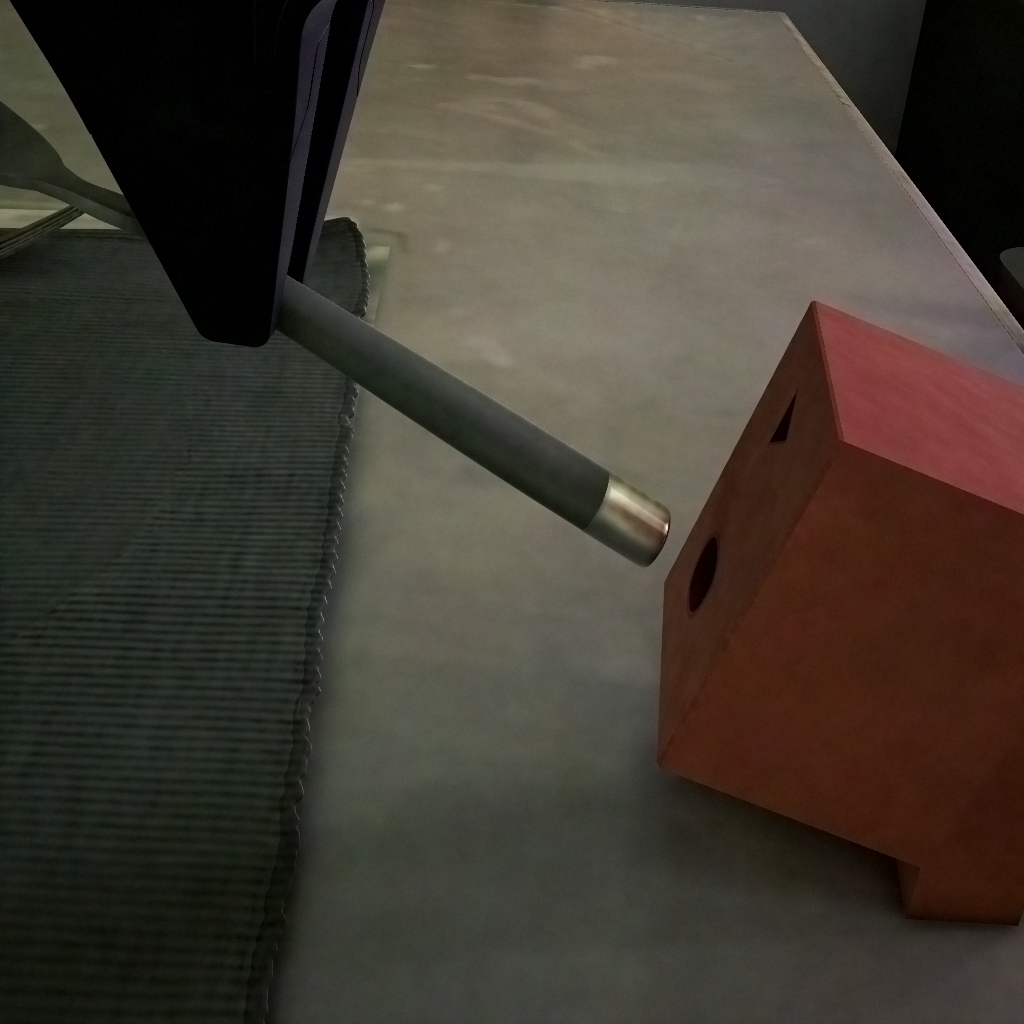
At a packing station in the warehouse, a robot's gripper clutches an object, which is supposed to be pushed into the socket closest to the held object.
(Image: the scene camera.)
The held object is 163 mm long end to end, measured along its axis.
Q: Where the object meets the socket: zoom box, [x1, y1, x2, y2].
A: [370, 280, 860, 770]
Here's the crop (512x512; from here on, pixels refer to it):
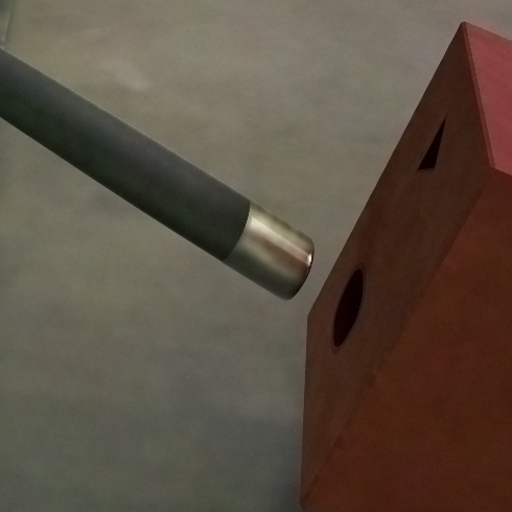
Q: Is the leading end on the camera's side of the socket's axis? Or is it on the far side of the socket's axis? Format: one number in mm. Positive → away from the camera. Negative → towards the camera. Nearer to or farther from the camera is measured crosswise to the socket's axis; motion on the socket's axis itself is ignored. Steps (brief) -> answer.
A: Leading end at x=300, y=270, socket at x=348, y=307
Gap along the axis ≈ 10.1 mm
Pushed straight in, it lands at x=359, y=293
Its miss has a component of 5.1 px towards the camera
Scale that way ≈ 1.36 px/mm
Offset = 5.1 / 1.36 = 3.7 mm
=> -3.7
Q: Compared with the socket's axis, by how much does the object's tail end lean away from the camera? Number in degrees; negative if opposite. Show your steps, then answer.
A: If it were straight, the object would be seen about 80° from end-on
It's seen about 76° from end-on
Its tail end leans 80 - 76 = 4° towards the camera, so its leading end points away from the camera
=> -4
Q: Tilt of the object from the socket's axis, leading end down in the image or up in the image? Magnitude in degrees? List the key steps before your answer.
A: Leading end at x=300, y=270
50 mm back along its center line: x=26, y=114
If it were straight, that would be at x=7, y=154
The difference has a component of 43.6 px up in the image
At about 6.43 px/mm, that's 43.6 / 6.43 = 6.8 mm
Its tail end leans asin(6.8 / 50) = 8° that way, so its leading end points down in the image
=> down, 8°
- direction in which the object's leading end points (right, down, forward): [0.86, 0.49, 0.14]
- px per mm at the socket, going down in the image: 6.2
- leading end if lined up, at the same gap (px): x=290, y=285
